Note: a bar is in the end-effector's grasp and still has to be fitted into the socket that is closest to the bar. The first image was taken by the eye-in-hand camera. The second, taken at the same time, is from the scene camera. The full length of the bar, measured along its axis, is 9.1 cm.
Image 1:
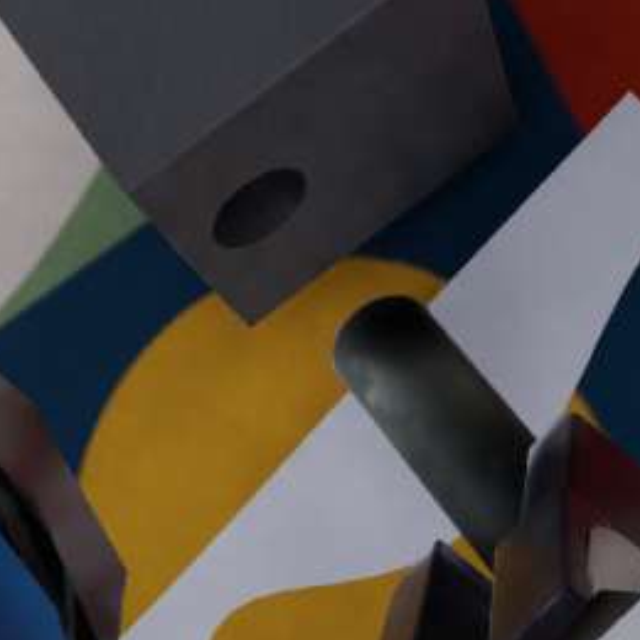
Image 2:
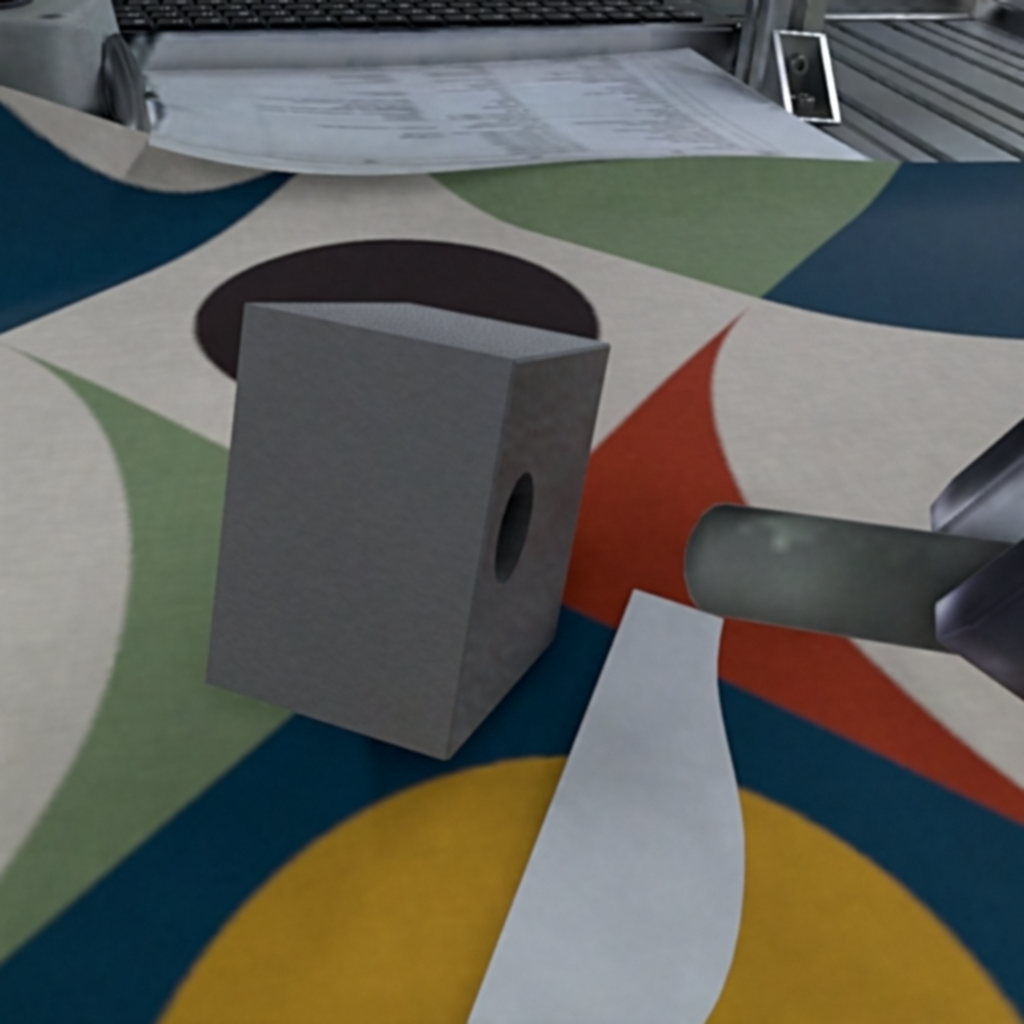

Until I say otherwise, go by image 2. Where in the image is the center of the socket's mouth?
(514, 528)

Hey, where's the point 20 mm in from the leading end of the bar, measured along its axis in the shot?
(830, 576)

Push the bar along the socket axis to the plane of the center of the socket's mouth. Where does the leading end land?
(521, 513)

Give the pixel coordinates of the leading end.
(685, 554)

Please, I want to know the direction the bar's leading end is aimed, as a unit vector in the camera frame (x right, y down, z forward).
[-0.95, -0.14, 0.26]

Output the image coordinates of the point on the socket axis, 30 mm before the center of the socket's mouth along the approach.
(715, 579)

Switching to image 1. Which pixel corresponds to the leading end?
(362, 318)

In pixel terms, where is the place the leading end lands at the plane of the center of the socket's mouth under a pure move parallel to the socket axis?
(267, 195)

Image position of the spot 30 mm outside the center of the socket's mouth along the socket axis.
(373, 358)

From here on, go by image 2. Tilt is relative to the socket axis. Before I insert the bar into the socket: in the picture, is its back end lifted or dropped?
Lifted

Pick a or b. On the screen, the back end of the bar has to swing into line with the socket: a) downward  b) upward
a

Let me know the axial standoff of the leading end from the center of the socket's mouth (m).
0.0249 m

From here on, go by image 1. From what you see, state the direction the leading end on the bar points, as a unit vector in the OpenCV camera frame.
[-0.53, -0.67, 0.52]

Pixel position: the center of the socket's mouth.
(259, 209)

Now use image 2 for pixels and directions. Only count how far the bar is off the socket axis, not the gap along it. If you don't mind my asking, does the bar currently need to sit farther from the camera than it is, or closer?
closer
